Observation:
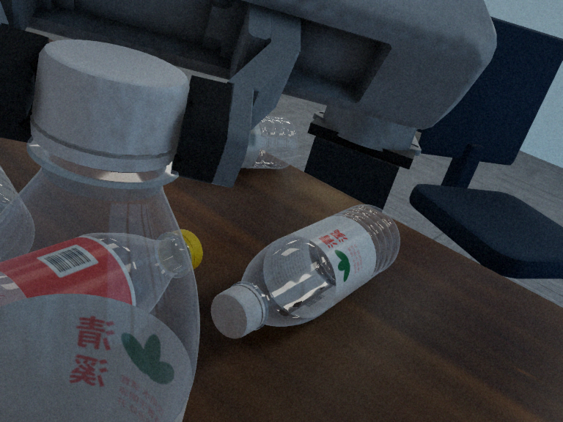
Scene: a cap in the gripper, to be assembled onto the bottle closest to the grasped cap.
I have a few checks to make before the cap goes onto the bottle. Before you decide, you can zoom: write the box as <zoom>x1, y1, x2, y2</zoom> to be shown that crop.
<zoom>0, 0, 330, 330</zoom>
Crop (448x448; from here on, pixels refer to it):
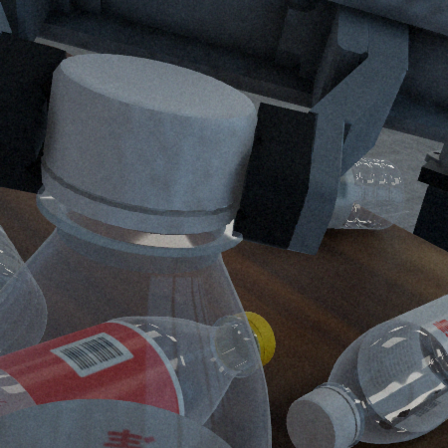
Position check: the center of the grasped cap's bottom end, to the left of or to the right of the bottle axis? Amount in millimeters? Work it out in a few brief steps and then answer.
Lower end at (144, 192), bottle at (147, 200)
Gap along the axis ≈ 1.3 mm
Pushed straight on, it lands at (143, 199)
Its miss has a component of 4.7 px to the left
Scale that way ≈ 6.39 px/mm
Offset = 4.7 / 6.39 = 0.7 mm
=> left, 0.7 mm
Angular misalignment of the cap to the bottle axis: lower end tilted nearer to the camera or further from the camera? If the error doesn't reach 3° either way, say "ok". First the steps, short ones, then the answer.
Lower end at (144, 192)
10 mm back along its center line: (153, 134)
If it were straight, that would be at (153, 133)
The difference has a component of 0.3 px nearer to the camera
At about 1.85 px/mm, that's 0.3 / 1.85 = 0.2 mm
Its top leans asin(0.2 / 10) = 1° that way, so its lower end points further from the camera
=> ok
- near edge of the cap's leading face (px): (137, 231)
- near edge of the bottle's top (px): (141, 242)
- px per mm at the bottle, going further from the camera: 2.2
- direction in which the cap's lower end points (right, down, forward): [-0.28, 0.87, 0.42]
